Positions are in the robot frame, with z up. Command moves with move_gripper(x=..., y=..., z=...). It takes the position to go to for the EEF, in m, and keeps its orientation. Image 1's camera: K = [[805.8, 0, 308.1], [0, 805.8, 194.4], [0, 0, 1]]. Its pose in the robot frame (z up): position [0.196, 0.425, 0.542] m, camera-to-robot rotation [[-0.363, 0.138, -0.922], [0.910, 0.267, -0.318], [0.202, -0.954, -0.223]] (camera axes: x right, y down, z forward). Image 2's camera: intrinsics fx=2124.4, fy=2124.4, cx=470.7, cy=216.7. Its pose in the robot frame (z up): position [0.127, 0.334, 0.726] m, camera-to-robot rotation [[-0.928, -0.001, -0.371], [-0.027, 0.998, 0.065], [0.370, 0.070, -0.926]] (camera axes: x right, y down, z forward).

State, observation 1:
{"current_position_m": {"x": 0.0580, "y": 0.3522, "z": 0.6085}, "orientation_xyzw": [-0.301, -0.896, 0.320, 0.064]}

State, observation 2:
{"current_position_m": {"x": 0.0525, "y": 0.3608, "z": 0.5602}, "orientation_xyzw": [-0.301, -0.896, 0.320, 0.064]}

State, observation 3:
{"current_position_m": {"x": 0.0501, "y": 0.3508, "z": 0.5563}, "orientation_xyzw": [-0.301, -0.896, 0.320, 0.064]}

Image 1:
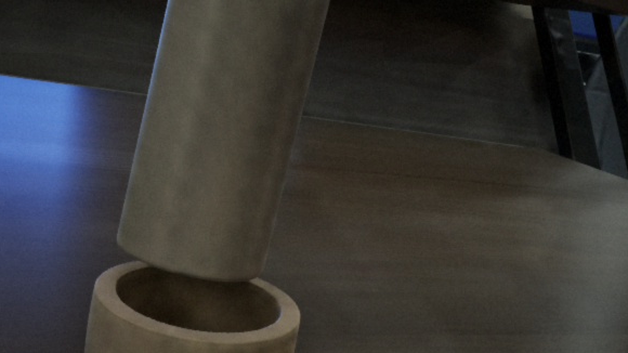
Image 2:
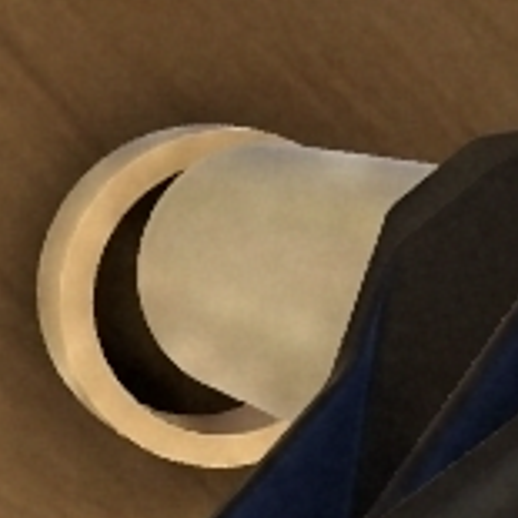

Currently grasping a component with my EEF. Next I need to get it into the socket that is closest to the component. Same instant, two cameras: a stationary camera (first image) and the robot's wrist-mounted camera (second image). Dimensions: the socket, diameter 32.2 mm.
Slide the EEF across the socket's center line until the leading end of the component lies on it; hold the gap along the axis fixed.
move_gripper(x=0.0514, y=0.3551, z=0.5563)
